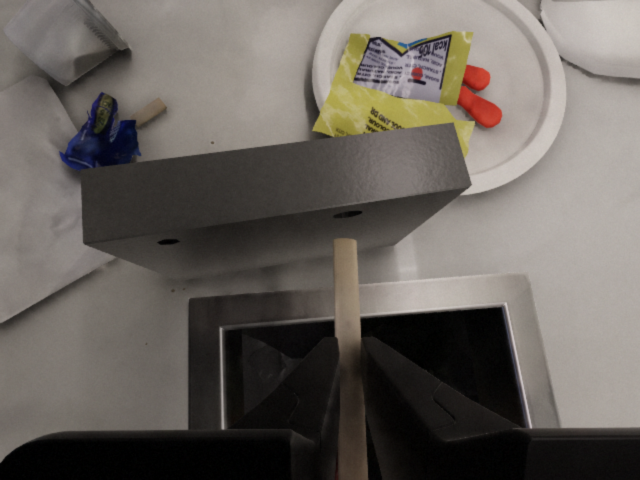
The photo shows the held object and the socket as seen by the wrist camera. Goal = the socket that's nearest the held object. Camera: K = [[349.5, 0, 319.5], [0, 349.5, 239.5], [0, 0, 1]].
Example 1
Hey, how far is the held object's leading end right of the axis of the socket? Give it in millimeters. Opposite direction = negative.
-2.8
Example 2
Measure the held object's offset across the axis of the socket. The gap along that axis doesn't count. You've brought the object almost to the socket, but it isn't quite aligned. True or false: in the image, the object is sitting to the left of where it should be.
True
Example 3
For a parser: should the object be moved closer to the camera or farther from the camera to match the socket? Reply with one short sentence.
It should be moved closer to the camera.
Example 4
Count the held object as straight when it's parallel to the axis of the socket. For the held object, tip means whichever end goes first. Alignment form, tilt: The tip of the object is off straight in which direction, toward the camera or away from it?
The tip is off straight by 10° away from the camera.
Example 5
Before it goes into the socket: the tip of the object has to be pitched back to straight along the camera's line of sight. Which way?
Toward the lens
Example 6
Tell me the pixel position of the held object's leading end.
(344,240)
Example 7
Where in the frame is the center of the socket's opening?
(347,214)
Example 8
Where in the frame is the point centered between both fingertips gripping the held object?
(345,354)
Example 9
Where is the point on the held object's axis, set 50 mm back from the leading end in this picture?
(350,398)
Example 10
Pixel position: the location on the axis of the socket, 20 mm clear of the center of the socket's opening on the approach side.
(359,272)
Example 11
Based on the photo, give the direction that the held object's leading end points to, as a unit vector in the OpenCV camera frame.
[-0.01, -0.93, 0.36]
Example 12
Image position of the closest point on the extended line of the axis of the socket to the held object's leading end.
(352,236)
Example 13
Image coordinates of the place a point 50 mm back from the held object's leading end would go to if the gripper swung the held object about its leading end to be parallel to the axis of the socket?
(375,392)
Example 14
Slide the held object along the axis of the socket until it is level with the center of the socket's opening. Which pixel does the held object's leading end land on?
(340,219)
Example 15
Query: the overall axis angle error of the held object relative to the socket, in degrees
13°
